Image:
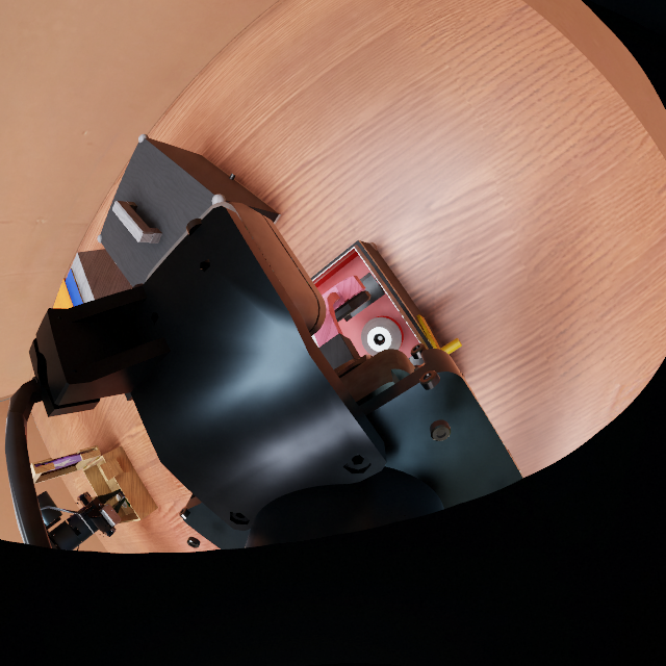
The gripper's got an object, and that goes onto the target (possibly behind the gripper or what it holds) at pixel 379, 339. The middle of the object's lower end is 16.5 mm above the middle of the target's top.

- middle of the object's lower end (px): [375, 342]
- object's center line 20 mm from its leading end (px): [372, 347]
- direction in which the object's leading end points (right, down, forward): [0.22, -0.16, 0.96]
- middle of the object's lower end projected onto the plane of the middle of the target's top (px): [379, 339]
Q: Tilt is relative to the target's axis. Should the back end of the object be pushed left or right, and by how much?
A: Left, 9°
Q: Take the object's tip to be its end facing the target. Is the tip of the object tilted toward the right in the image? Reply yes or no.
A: no
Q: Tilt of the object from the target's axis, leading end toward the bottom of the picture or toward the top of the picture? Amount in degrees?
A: 1 deg down
